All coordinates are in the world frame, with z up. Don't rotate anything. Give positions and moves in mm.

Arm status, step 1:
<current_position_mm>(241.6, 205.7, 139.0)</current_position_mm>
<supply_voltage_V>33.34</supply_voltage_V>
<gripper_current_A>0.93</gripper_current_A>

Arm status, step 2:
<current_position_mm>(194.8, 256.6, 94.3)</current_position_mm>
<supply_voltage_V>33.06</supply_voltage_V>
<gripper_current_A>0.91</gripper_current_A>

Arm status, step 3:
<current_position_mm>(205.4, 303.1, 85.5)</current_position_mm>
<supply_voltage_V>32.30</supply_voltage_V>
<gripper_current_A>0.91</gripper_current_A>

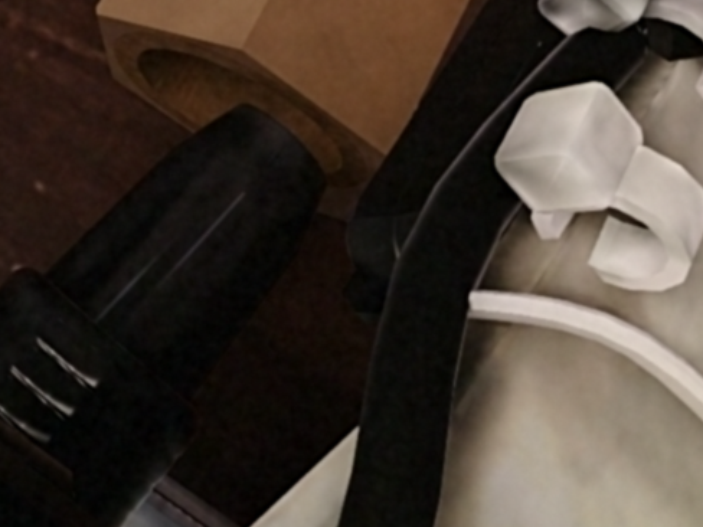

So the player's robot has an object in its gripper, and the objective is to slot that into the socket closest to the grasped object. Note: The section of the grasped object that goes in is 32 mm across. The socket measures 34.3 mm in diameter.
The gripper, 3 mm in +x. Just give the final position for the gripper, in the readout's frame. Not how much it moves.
(208.4, 303.1, 85.5)

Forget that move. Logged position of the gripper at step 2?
(194.8, 256.6, 94.3)

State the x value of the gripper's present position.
205.4
